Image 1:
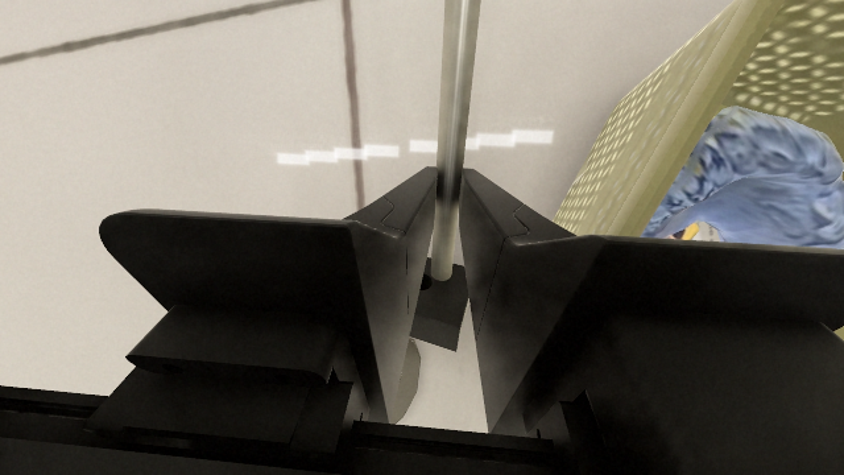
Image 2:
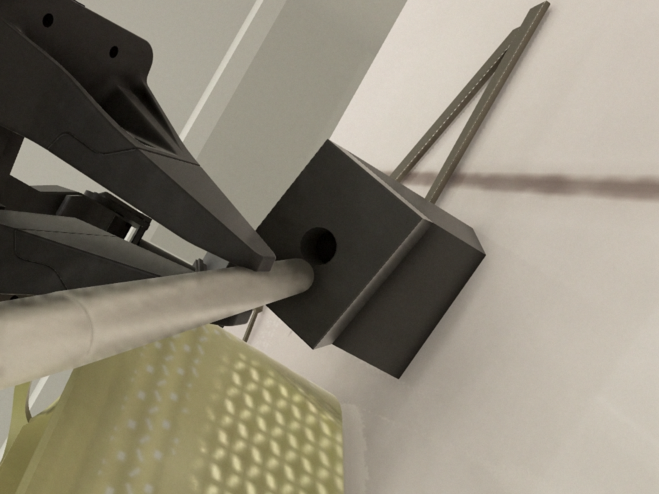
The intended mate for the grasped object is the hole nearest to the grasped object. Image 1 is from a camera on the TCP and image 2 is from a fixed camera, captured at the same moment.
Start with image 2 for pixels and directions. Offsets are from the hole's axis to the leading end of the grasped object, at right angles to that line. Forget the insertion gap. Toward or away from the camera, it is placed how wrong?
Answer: Too far away from the camera
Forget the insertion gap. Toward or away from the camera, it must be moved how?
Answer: Toward the camera
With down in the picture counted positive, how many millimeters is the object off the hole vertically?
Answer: 8.3 mm
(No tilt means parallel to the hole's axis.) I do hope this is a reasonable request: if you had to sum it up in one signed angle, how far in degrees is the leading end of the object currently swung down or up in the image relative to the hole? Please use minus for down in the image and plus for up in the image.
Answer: +3°
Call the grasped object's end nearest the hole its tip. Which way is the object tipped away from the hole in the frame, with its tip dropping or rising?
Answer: rising
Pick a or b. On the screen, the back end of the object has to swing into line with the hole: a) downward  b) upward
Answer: b
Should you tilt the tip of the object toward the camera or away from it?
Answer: toward
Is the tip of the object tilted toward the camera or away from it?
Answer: away
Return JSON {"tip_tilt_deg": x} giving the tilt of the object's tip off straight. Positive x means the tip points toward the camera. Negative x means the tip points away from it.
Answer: {"tip_tilt_deg": -6}
